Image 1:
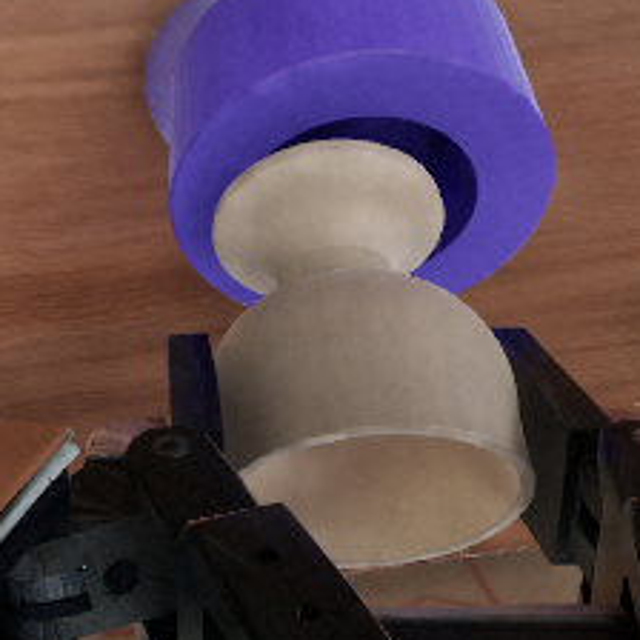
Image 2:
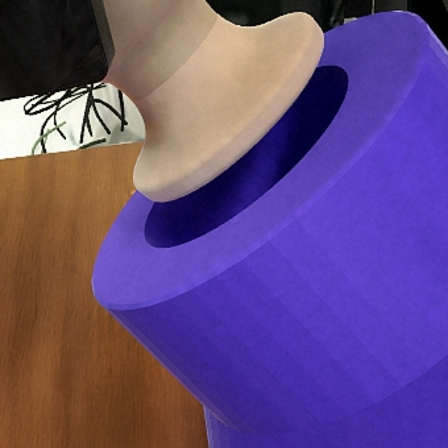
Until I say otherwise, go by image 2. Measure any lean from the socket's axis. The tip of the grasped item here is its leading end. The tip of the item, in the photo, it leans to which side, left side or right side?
right
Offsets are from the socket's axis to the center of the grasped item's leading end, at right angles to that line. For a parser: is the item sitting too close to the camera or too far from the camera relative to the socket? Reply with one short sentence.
It is too far from the camera.
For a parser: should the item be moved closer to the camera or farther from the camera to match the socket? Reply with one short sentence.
It should be moved closer to the camera.
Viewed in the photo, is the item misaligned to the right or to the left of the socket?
Right
